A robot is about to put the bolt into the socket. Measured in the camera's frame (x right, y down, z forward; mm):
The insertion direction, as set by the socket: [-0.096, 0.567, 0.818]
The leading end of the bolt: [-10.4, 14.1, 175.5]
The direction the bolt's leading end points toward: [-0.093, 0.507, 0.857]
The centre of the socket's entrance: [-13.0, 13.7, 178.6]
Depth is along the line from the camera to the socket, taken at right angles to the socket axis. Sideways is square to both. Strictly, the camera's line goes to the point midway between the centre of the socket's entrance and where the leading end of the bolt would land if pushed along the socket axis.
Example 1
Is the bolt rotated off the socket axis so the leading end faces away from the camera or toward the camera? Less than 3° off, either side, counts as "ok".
Away

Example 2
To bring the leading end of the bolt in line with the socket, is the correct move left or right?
Left

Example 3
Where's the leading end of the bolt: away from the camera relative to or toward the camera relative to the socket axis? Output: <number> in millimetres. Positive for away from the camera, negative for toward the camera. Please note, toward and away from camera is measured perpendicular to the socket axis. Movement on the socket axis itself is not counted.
-2.1
